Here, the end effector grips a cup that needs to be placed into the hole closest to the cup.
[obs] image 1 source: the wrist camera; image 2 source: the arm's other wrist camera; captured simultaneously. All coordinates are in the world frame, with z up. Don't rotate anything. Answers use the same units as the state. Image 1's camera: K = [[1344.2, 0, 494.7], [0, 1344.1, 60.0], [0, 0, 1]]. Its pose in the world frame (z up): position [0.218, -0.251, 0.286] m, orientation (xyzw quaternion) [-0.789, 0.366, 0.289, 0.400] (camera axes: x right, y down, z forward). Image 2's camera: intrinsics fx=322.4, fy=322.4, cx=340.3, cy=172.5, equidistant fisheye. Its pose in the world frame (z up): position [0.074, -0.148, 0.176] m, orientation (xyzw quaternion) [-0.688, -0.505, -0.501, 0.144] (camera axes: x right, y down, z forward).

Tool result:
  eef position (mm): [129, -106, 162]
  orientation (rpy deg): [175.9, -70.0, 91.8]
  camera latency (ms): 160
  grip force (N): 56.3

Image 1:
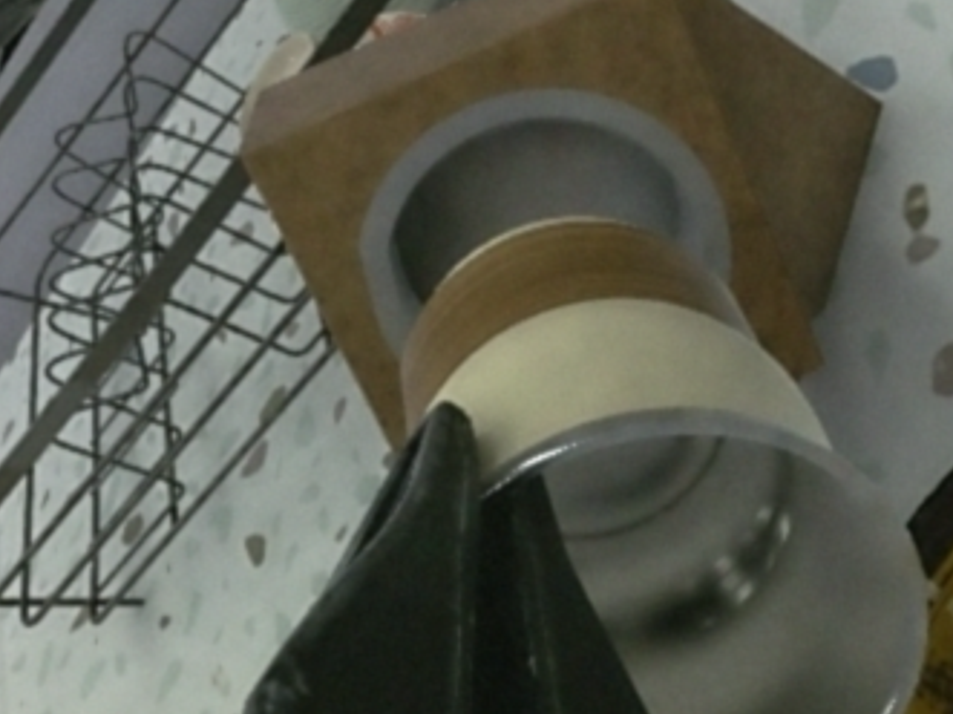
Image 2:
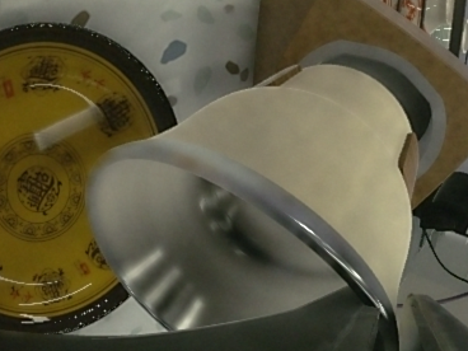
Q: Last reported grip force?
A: 56.3 N
